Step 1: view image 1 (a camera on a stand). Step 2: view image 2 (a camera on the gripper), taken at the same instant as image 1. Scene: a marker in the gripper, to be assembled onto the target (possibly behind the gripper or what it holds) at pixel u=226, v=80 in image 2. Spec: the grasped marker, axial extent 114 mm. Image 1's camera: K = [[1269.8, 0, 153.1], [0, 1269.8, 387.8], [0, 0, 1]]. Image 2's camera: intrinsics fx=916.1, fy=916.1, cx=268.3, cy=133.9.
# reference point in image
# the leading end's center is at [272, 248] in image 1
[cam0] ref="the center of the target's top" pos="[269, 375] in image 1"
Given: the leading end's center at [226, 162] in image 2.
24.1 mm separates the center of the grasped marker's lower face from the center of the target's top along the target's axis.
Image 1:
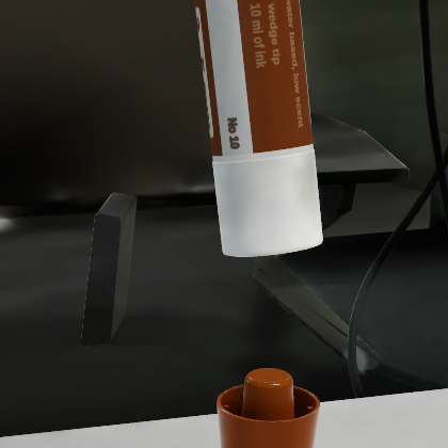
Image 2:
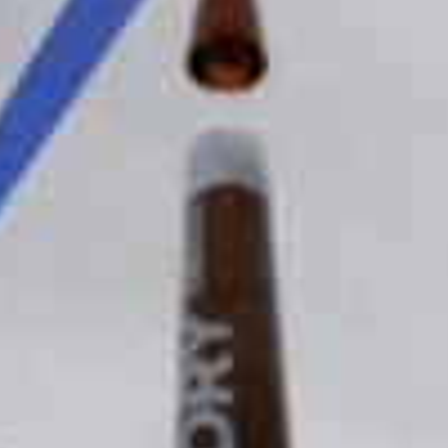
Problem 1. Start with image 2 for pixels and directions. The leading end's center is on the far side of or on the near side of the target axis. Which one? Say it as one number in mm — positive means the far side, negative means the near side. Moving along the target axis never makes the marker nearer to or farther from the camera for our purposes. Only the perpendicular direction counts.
-0.1

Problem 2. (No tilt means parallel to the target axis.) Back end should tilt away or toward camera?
away

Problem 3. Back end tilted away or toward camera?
toward

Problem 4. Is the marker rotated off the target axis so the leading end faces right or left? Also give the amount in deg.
1.1 degrees left
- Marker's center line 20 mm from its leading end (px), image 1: [260, 133]
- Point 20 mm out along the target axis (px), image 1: [271, 270]
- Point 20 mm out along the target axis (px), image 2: [226, 147]
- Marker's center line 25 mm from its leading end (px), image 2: [229, 246]
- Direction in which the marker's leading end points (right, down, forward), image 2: [-0.05, -0.60, 0.80]
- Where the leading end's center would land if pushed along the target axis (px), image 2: [227, 80]
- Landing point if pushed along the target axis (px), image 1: [269, 374]

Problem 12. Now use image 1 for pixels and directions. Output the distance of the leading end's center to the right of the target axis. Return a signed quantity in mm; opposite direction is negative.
0.0

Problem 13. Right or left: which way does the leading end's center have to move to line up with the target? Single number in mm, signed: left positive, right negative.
0.0

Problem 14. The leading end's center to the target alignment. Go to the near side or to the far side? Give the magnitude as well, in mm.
0.2 mm to the near side
